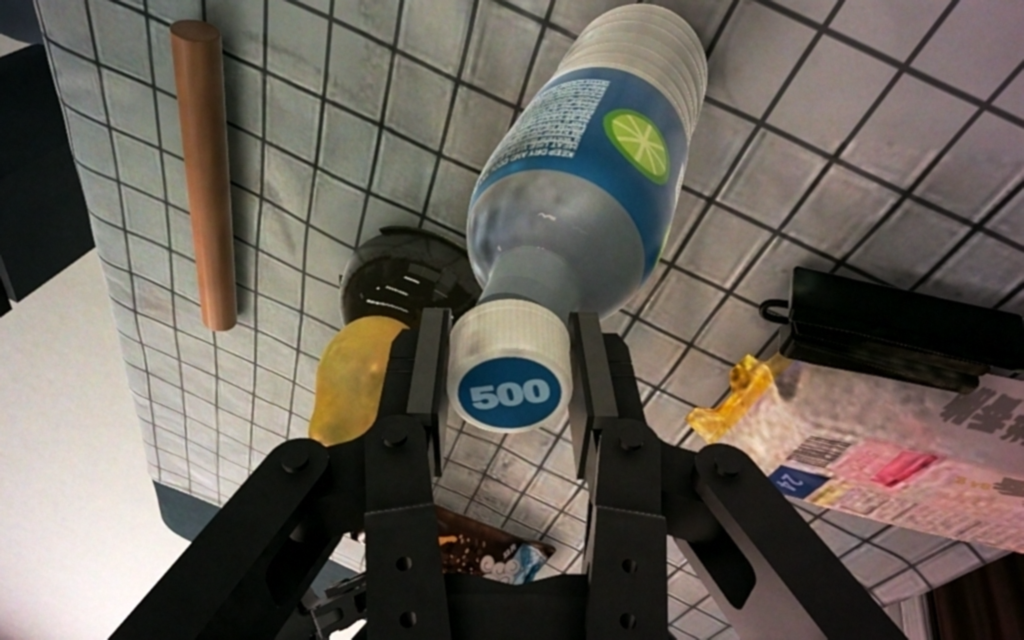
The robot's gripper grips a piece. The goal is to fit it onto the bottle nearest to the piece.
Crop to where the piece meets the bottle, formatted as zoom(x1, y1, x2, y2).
zoom(430, 220, 640, 430)
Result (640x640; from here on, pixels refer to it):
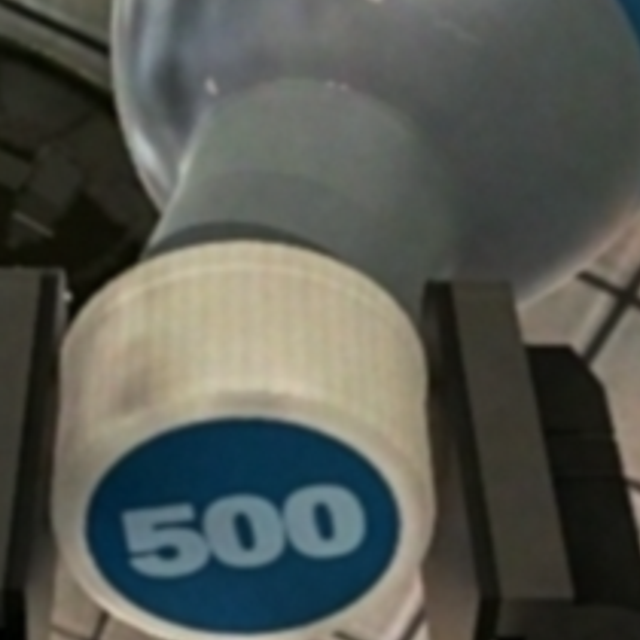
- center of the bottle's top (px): (261, 336)
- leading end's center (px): (242, 383)
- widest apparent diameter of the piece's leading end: 368 px
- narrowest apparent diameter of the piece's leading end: 271 px
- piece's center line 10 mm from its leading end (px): (242, 467)
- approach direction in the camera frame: [0.31, -0.63, 0.71]
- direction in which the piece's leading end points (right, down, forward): [-0.01, -0.65, 0.76]
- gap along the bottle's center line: 6 mm
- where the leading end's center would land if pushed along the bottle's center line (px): (264, 336)
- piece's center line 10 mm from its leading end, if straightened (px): (203, 464)
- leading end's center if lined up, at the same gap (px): (239, 383)
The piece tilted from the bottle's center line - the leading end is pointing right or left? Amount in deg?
17.1° left
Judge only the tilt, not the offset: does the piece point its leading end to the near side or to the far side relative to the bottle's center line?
far side
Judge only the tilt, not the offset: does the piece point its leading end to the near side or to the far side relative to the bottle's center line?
far side
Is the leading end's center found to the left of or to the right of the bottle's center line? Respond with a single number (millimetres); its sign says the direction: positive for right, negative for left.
0
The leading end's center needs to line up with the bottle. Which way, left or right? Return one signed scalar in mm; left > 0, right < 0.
0
